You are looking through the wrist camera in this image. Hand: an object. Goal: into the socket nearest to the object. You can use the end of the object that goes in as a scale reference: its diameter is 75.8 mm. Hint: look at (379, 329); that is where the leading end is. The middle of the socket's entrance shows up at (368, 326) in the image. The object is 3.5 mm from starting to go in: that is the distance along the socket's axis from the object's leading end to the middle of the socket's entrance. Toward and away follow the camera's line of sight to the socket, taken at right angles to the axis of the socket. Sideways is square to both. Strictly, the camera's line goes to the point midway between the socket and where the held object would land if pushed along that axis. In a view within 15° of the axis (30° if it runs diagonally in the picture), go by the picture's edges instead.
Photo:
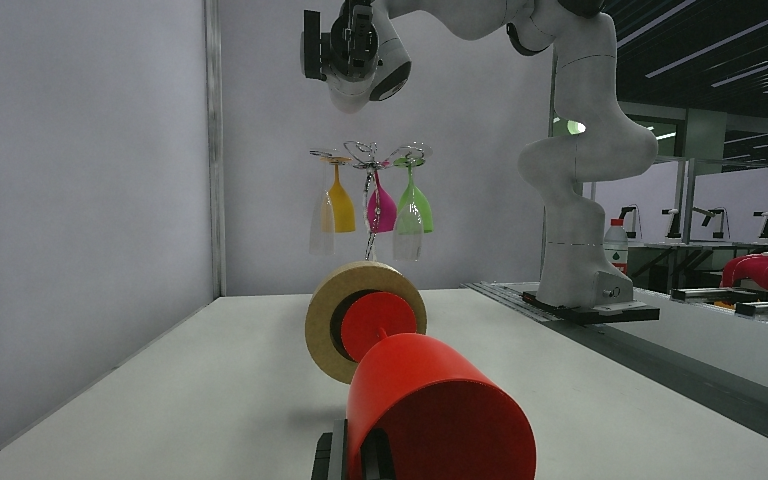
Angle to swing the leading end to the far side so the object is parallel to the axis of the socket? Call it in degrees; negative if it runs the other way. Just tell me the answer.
-1
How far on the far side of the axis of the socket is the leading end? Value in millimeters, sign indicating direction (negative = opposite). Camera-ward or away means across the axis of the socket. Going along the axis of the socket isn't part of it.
+6
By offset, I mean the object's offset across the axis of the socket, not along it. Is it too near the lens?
No
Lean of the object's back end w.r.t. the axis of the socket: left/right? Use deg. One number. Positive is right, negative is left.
+1
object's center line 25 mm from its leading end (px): (384, 339)
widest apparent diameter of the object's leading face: 77 px
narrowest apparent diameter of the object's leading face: 71 px
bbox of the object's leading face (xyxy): [341, 291, 415, 366]
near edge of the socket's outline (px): (354, 292)
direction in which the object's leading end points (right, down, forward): [-0.19, -0.05, 0.98]
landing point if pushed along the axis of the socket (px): (378, 327)
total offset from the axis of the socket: 11 mm
